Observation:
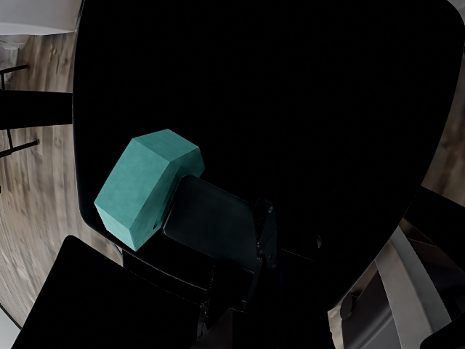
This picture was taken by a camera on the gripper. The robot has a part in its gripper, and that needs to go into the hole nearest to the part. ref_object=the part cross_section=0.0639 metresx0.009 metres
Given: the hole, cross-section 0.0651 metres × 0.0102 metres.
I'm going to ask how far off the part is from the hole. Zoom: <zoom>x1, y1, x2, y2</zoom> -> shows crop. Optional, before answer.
<zoom>100, 120, 280, 300</zoom>
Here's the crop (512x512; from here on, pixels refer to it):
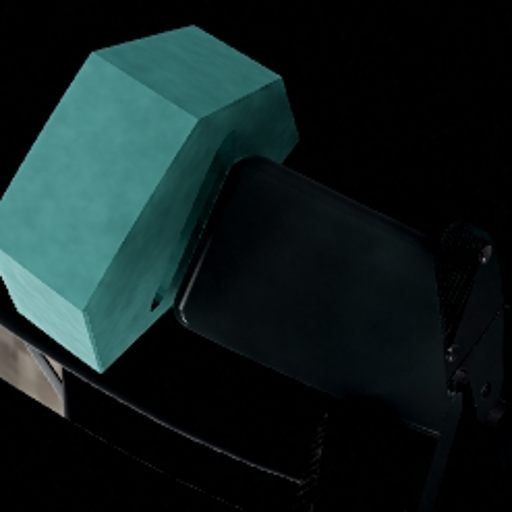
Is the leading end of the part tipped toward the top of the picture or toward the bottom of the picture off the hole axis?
down
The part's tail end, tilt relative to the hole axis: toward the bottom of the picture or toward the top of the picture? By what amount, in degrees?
up, 7°
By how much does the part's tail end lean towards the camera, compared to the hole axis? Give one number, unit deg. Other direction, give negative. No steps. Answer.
-7
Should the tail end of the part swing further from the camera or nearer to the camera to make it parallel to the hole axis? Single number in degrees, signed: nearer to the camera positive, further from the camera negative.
7
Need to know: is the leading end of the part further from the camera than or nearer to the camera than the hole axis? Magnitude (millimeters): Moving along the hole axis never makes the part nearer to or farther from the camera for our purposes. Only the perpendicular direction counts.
Unclear from this view: probably between 1.0 mm nearer and 10.0 mm further. A closer look or another angle would help.
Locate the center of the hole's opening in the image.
(188, 228)
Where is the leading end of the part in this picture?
(199, 237)
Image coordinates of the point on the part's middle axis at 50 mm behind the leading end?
(355, 312)
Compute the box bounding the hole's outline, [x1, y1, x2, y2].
[150, 133, 235, 311]
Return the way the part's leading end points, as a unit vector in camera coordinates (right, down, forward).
[-0.89, -0.44, -0.09]
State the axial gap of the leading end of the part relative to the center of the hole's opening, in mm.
2.5 mm
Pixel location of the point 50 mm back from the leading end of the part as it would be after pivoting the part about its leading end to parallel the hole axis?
(348, 330)
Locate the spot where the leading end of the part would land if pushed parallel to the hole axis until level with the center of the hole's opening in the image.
(192, 233)
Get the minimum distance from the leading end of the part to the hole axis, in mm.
7.5 mm
